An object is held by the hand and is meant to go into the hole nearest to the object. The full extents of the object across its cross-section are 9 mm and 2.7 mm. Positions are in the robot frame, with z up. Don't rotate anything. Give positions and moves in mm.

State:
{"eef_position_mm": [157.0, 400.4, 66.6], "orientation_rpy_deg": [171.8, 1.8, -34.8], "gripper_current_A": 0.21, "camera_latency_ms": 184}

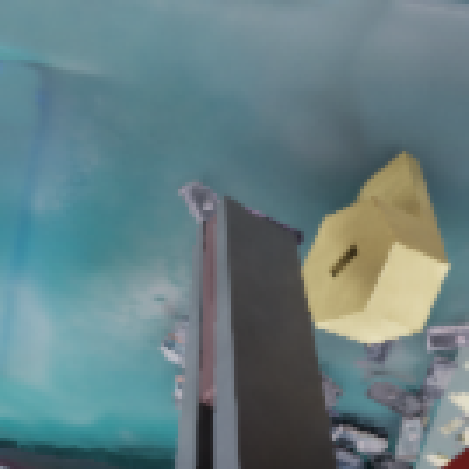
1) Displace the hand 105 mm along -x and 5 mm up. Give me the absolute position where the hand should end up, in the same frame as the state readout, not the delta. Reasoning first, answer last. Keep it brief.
Now at [157.0, 400.4, 66.6]
Move by [-105.0, 0.0, 5.0]
x: 157.0 - 105.0 = 52.0
y: 400.4 + 0.0 = 400.4
z: 66.6 + 5.0 = 71.6
Answer: [52.0, 400.4, 71.6]
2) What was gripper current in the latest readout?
0.21 A
